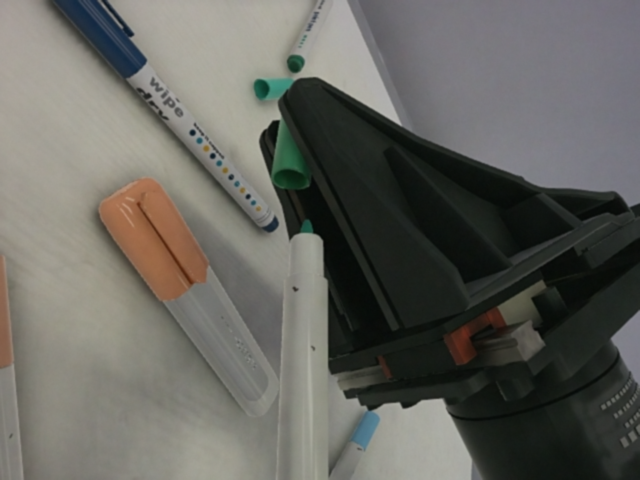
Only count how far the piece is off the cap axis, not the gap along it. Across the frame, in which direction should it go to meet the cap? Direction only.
left

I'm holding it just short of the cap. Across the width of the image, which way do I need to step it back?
To the left.

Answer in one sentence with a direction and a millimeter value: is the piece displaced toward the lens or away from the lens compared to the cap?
It is displaced 1.5 mm away from the lens.

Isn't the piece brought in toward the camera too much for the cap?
No

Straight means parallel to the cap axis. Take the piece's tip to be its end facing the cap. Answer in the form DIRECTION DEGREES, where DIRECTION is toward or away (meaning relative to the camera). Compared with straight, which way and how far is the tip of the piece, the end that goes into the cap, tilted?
toward 3

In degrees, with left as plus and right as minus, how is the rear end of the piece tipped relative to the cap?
-5°

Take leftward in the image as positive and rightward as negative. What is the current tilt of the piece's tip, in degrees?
5°

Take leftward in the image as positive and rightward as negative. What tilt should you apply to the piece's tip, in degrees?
-5°
